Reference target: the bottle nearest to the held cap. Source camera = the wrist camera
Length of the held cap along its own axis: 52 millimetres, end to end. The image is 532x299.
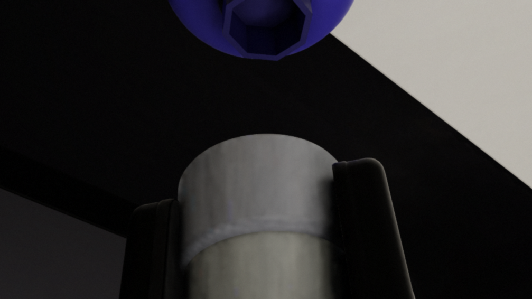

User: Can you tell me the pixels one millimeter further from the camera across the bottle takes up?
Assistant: 3.9
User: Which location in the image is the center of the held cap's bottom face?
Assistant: (262, 189)
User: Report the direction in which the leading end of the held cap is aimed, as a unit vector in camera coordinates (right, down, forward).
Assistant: [-0.05, -0.75, 0.66]
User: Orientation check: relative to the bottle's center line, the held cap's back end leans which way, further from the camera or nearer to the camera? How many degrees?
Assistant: Further, 3 deg
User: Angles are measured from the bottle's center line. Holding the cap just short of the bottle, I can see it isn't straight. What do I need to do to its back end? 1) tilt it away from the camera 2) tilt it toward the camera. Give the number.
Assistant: 2
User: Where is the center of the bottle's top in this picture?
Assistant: (266, 24)
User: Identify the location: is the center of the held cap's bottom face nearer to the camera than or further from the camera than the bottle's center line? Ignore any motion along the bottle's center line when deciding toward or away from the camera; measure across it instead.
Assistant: Nearer
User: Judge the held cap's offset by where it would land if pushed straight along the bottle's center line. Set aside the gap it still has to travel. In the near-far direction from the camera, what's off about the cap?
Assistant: It's too near the camera.
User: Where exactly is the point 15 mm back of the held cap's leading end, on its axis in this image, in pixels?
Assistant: (268, 277)
